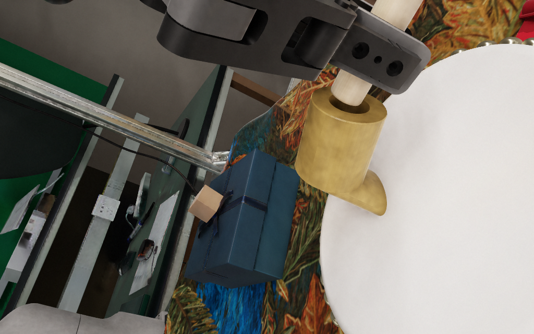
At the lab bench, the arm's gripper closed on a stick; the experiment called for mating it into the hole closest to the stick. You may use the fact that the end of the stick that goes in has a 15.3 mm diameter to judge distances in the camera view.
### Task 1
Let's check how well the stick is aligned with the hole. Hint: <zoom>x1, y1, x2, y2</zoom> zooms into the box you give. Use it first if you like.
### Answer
<zoom>270, 0, 460, 190</zoom>
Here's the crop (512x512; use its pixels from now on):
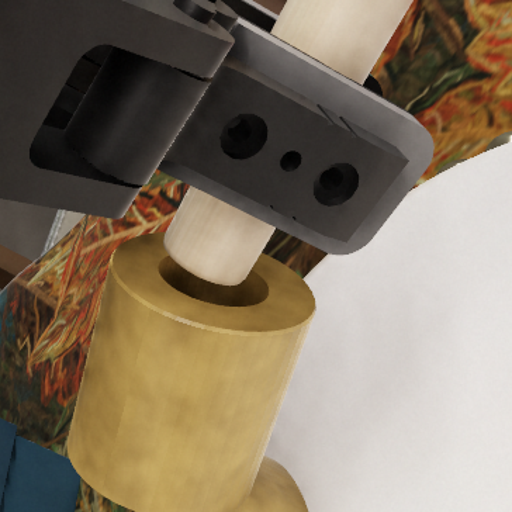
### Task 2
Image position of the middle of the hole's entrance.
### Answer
(213, 278)
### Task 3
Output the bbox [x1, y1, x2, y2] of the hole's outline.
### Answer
[158, 252, 268, 306]
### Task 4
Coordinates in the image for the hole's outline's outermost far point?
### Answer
(219, 256)
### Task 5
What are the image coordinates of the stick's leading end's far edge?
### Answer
(205, 248)
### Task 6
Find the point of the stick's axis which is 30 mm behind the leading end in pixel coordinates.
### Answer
(295, 96)
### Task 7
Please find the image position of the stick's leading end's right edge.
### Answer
(241, 284)
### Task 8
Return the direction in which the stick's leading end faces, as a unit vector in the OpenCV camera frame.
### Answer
[-0.37, 0.75, 0.54]
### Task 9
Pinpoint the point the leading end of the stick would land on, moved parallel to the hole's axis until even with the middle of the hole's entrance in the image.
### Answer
(195, 282)
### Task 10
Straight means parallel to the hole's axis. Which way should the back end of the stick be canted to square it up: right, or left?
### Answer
It should be canted left.
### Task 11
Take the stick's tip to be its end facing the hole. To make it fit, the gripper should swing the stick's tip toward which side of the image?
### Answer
Right
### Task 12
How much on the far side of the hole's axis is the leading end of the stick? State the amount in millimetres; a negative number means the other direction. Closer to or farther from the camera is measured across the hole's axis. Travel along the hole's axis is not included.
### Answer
-3
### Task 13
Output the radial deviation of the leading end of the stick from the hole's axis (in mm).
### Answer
4 mm
